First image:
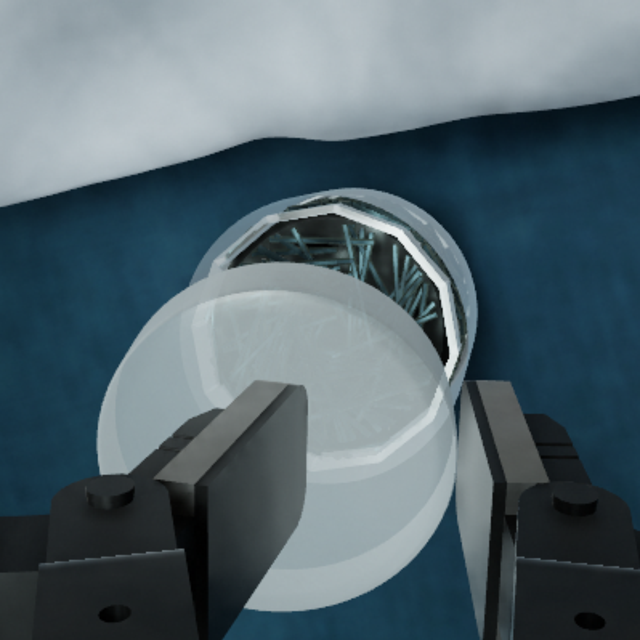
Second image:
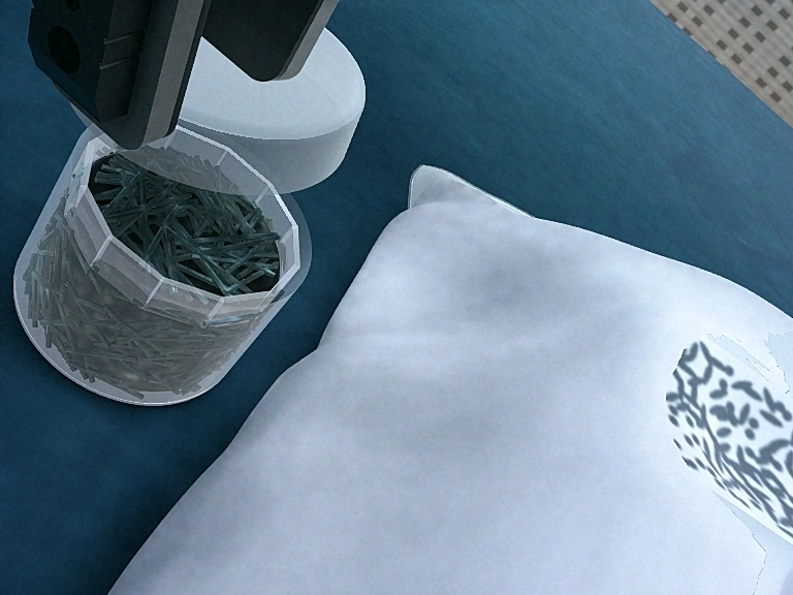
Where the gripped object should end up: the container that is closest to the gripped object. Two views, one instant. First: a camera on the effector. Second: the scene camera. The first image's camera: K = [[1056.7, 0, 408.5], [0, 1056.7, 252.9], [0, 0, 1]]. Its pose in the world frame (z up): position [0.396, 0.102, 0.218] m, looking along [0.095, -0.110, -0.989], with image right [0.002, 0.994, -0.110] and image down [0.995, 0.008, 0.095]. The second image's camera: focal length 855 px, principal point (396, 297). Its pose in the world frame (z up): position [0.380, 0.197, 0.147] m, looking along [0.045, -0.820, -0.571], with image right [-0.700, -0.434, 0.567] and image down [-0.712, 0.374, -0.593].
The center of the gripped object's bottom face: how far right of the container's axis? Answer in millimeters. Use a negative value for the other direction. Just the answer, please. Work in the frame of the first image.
-3
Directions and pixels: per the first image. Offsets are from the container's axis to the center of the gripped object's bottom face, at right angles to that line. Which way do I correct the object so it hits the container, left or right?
right
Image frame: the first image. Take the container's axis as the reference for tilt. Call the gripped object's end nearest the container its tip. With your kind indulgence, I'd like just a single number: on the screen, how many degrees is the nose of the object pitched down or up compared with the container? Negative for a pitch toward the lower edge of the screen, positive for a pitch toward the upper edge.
+12°
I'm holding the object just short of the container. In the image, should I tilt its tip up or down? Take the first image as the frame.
Down
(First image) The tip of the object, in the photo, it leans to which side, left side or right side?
left
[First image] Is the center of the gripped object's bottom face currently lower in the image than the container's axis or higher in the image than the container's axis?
Lower
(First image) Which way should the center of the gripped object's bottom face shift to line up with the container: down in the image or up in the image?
Up
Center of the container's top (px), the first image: (323, 340)
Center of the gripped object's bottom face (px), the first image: (285, 423)
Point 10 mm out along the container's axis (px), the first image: (311, 350)
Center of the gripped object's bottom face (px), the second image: (213, 101)
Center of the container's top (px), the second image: (198, 207)
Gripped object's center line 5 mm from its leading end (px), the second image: (219, 79)
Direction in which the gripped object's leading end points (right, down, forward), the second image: [-0.35, 0.68, 0.65]
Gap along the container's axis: 19 mm
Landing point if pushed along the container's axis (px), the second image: (172, 168)
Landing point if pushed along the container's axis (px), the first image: (309, 395)
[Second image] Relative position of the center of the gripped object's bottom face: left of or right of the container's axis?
Left
